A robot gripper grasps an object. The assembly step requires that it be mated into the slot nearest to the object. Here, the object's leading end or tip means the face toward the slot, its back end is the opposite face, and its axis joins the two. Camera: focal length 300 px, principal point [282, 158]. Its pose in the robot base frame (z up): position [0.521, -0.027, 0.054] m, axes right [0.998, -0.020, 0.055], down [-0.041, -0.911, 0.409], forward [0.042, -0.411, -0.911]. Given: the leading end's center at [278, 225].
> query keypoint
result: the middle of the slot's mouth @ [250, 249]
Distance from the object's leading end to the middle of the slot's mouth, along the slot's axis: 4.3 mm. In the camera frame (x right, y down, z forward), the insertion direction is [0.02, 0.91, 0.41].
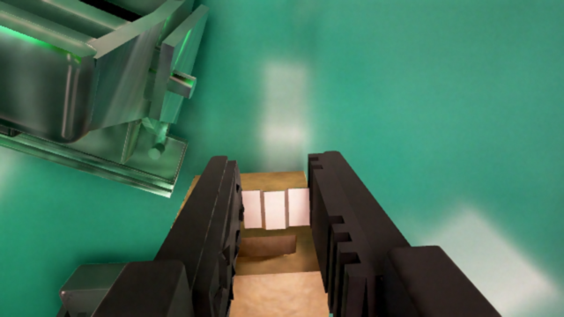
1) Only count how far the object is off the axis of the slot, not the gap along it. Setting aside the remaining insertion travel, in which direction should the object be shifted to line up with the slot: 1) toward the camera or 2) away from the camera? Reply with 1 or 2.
1

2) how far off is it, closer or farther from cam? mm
farther, 2.8 mm

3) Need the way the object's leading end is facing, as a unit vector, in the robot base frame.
[0.00, -1.00, 0.03]

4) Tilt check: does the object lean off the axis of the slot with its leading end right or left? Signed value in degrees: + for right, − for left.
+0.2

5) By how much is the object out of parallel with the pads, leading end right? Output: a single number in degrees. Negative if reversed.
0.0

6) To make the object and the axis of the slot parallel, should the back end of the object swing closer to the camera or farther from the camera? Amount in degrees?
closer, 1.9°

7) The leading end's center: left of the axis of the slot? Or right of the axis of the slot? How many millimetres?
right, 7.0 mm

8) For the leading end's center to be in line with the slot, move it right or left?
left

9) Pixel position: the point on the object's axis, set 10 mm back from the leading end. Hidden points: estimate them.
[277, 188]

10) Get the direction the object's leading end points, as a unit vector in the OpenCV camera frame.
[0.03, 0.92, 0.38]

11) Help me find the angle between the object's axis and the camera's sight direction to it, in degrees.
55.1°

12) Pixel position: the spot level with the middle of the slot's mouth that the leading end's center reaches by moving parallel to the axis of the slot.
[279, 239]
